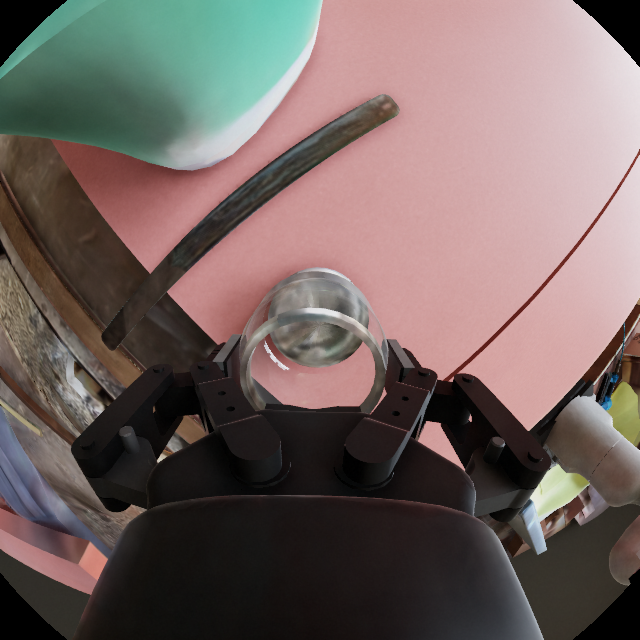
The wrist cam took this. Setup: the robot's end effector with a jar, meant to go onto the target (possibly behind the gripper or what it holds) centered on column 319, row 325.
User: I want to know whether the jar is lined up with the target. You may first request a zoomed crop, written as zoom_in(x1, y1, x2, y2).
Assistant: zoom_in(190, 240, 390, 440)
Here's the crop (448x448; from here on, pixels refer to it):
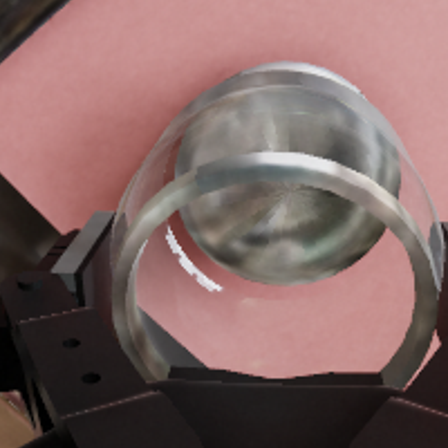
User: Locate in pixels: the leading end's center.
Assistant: (280, 198)
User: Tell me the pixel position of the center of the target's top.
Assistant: (289, 190)
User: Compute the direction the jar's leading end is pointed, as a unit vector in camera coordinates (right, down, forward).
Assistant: [0.01, -0.35, 0.94]
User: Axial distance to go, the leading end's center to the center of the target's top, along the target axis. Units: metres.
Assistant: 0.0065 m
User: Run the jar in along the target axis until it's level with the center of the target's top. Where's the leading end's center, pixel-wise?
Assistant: (279, 191)
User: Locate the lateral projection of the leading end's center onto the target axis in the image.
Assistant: (290, 198)
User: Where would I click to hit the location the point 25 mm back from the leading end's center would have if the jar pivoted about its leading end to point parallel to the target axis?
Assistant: (285, 234)
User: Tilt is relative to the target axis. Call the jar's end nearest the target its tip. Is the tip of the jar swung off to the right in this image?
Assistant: Yes.
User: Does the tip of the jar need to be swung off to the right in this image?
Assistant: No.
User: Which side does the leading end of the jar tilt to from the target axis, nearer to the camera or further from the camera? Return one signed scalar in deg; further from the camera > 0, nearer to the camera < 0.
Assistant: -1
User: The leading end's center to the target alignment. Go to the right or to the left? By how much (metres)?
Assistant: Right, 0.0029 m
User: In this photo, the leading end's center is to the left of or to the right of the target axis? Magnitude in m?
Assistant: Left, 0.0029 m
